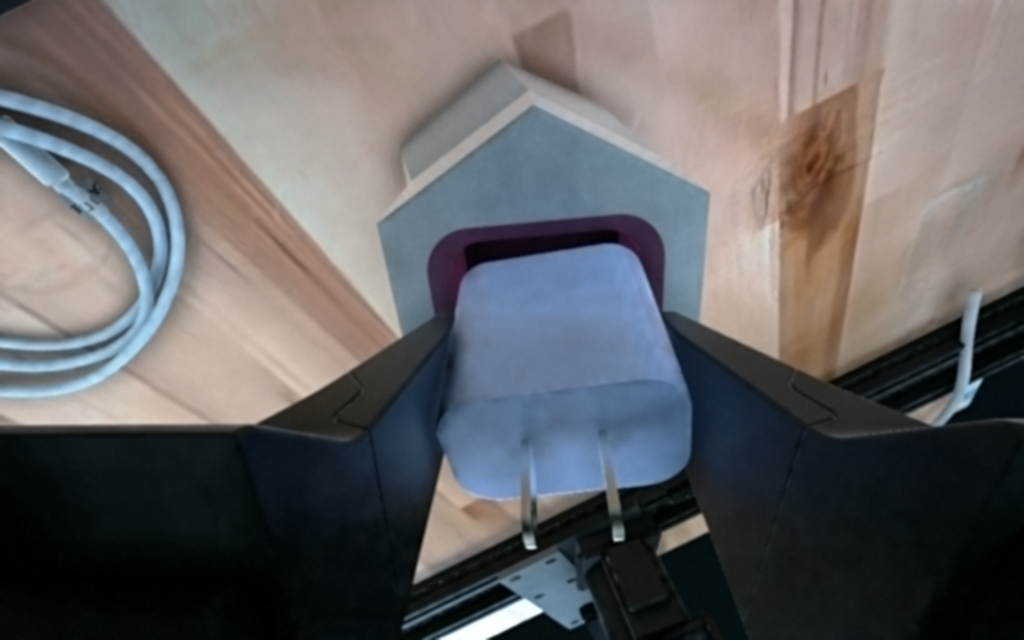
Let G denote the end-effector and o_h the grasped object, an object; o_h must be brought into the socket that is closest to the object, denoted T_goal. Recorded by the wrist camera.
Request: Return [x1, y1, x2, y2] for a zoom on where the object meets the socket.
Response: [250, 150, 710, 610]
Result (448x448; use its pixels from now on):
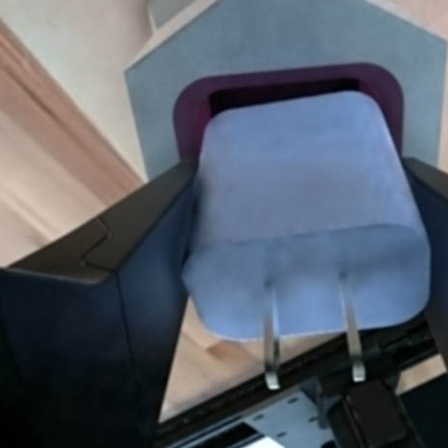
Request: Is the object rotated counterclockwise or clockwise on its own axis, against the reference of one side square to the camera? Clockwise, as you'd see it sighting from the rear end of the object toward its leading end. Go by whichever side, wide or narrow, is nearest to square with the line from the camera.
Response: Counterclockwise
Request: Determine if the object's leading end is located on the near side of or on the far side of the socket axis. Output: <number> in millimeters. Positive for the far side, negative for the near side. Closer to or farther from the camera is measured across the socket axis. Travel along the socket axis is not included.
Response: -0.1
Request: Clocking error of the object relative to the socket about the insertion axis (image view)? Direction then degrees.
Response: CCW 5.1 deg
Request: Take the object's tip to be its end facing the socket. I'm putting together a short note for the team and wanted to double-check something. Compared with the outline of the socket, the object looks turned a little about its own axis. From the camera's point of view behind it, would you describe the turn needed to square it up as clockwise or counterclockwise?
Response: Clockwise
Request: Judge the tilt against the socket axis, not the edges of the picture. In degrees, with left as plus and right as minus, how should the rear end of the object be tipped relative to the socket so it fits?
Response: -1.6°
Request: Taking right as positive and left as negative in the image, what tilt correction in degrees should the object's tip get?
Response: -1.6°
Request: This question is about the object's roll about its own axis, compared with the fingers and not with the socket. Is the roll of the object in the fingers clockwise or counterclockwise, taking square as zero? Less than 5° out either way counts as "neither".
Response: Counterclockwise
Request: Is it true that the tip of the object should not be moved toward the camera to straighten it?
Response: Yes
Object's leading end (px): (294, 148)
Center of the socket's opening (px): (289, 142)
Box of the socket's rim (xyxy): [193, 77, 382, 199]
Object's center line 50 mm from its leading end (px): (310, 324)
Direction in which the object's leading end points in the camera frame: [0.01, -0.60, 0.80]
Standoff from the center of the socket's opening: 3.7 mm
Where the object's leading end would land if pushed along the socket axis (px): (293, 141)
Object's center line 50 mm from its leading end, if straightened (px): (314, 289)
